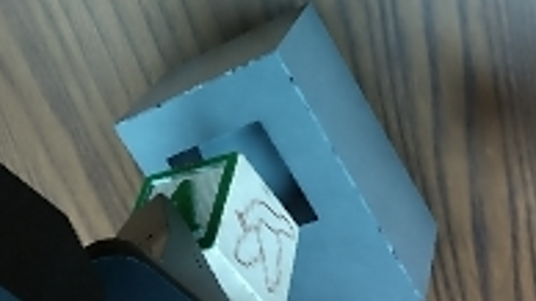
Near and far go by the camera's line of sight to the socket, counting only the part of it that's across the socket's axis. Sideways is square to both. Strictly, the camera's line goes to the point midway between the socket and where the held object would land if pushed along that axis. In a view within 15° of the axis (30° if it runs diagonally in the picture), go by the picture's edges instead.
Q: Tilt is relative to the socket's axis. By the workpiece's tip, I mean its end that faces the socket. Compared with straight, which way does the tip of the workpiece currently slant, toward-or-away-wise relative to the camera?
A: Toward the camera
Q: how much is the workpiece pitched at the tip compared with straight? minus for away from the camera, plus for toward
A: +13°
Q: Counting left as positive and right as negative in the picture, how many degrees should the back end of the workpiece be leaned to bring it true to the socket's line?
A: 12°
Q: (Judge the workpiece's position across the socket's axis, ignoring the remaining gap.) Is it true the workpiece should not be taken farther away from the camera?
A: No
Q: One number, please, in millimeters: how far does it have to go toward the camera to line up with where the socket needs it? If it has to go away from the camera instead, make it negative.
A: -10.2 mm
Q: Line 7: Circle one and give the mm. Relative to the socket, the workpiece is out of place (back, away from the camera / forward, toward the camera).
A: Forward, toward the camera, 10.2 mm
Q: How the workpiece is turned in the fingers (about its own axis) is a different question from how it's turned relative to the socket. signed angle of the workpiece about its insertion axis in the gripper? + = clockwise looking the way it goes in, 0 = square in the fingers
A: +11°
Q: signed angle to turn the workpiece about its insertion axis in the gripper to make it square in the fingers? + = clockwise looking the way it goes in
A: -11°
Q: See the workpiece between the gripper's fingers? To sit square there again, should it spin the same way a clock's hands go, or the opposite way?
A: It should spin the opposite way to a clock's hands, by 11°.
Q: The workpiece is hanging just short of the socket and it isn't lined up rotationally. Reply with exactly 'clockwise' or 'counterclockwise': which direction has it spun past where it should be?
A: clockwise
